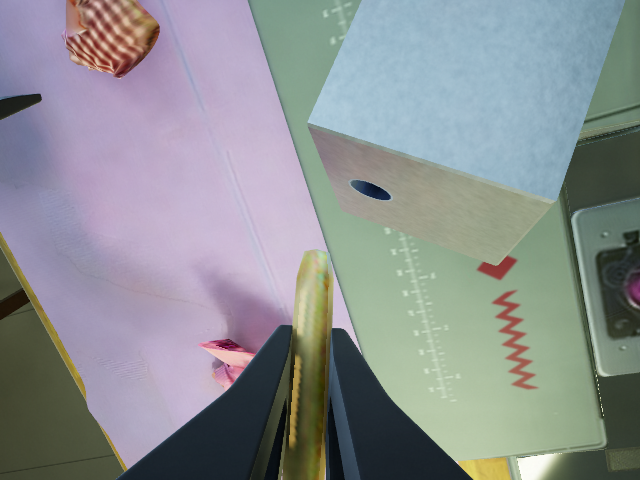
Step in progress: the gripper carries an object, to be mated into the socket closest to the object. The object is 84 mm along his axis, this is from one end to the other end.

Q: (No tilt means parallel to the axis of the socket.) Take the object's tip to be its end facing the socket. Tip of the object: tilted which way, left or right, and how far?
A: 19.2° to the left
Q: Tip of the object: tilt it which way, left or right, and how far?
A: 19.2° to the right
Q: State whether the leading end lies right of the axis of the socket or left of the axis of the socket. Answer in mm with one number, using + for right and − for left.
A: -6.3
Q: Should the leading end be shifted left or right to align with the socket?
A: Right
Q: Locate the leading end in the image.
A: (317, 248)
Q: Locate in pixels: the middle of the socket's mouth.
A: (370, 190)
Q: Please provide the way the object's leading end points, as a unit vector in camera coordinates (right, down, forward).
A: [0.06, -0.99, 0.16]
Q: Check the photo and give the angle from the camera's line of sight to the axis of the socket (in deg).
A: 73.2
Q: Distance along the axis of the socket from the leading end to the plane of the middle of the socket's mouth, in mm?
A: 17.9 mm
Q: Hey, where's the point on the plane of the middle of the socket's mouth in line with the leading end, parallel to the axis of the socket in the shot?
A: (346, 180)
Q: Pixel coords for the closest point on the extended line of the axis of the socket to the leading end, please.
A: (342, 259)
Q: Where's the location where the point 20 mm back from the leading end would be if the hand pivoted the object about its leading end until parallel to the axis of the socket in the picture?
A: (282, 329)
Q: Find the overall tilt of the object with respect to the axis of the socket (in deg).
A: 19.2
